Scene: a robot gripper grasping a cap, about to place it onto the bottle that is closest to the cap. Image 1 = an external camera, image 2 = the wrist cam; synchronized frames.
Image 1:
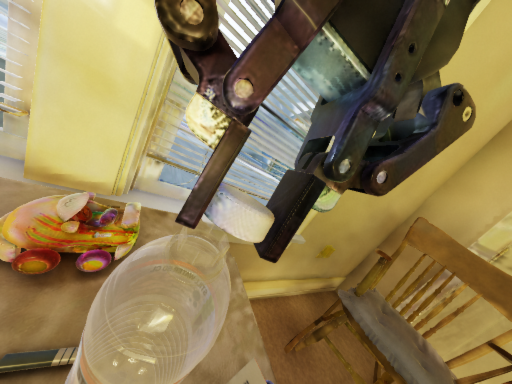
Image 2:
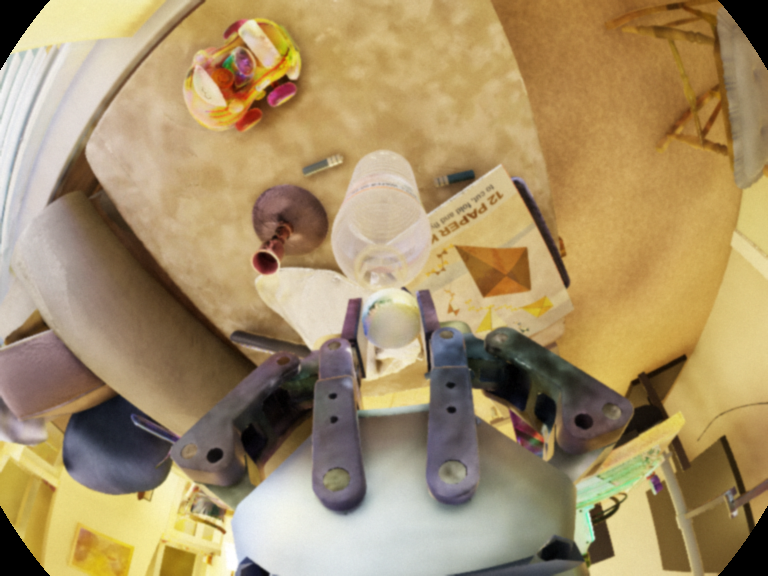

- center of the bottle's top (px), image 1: (207, 236)
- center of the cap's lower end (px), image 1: (233, 220)
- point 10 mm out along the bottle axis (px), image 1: (217, 220)
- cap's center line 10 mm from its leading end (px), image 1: (245, 200)
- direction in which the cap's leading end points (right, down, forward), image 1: [-0.51, 0.86, 0.08]
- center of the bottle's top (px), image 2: (380, 282)
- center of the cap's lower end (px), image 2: (391, 314)
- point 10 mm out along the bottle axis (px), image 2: (380, 295)
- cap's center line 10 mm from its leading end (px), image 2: (391, 325)
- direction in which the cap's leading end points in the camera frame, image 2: [0.00, -0.45, 0.89]
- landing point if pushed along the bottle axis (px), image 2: (390, 292)
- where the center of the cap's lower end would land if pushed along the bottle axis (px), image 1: (214, 249)
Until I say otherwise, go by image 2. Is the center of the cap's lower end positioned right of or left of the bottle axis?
right
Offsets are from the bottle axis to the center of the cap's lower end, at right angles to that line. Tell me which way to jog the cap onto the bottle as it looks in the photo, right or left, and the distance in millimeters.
Left, 5 millimeters
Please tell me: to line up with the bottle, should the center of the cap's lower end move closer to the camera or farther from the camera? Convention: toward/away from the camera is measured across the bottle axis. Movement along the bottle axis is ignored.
closer
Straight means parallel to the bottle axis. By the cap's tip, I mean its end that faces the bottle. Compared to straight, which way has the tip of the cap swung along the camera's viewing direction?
Away from the camera
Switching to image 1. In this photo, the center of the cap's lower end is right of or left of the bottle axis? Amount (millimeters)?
6 mm right
